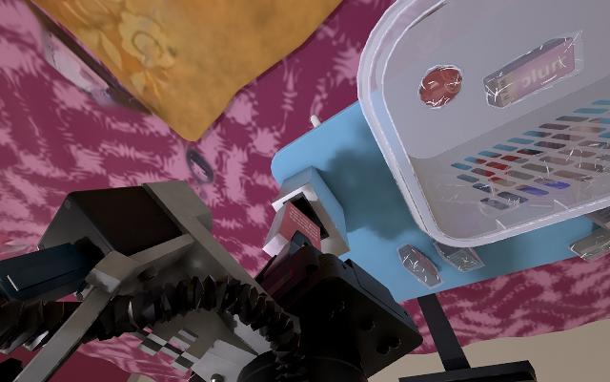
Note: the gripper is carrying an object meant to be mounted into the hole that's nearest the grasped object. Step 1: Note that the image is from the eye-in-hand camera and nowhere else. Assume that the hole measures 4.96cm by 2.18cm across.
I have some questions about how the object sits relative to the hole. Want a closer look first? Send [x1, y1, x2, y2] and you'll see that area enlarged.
[250, 160, 350, 260]
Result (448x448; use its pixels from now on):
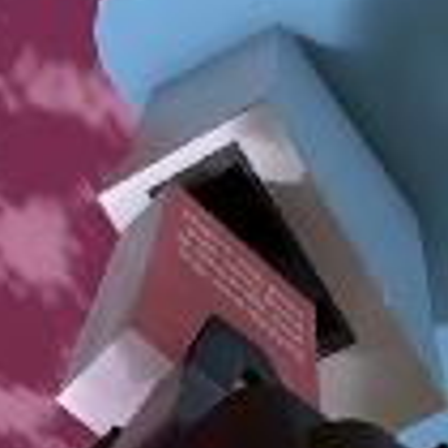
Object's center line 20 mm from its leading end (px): [212, 309]

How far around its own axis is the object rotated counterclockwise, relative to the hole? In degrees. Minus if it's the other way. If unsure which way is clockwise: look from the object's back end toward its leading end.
15.4
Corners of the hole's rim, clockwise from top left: [164, 204], [239, 162], [340, 328], [266, 366]

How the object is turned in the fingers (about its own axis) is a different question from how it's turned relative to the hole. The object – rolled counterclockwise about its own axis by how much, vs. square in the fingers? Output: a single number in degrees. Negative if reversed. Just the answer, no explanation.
0.3

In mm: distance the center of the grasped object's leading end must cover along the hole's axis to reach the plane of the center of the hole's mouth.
Unclear at this size: probably 0 to 21 mm. A closer look would settle it.
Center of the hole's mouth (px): [253, 266]
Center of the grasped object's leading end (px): [217, 270]
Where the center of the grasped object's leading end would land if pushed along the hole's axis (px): [222, 256]
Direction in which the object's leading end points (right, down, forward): [0.03, -0.31, 0.95]
